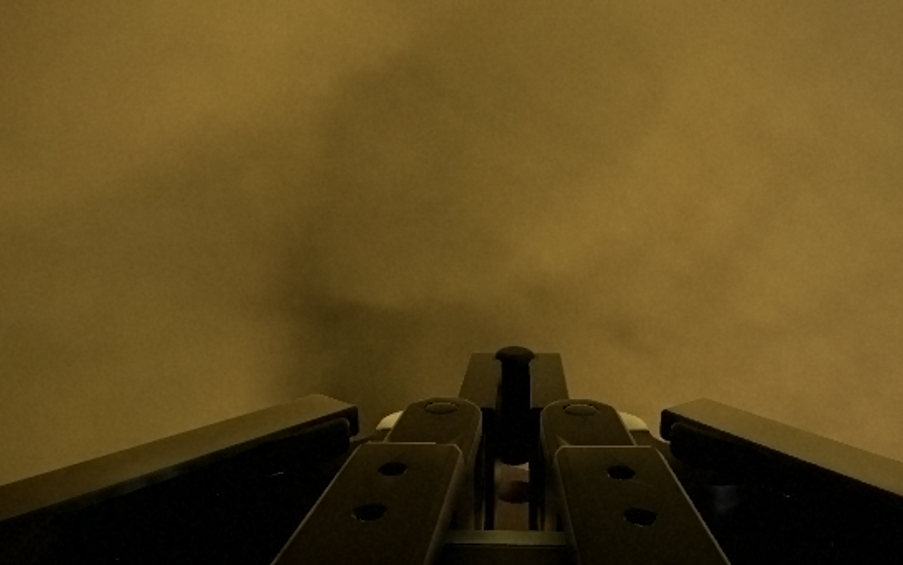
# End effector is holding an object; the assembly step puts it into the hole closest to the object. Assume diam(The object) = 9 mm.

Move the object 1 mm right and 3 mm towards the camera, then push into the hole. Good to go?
No. That move goes the wrong way. Shift the object 1 mm right and 3 mm away from the camera. Then slide it straight in.
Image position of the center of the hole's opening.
(516, 491)
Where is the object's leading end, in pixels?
(514, 458)
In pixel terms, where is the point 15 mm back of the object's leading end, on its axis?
(514, 394)
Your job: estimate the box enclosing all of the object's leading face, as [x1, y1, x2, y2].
[493, 449, 534, 469]
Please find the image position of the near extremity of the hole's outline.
(516, 503)
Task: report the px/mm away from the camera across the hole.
2.3
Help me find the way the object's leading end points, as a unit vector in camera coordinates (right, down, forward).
[-0.01, 0.97, 0.25]
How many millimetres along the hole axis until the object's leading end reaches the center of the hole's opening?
10 mm
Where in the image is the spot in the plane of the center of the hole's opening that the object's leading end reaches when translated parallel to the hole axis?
(513, 499)
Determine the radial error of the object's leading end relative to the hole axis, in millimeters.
3
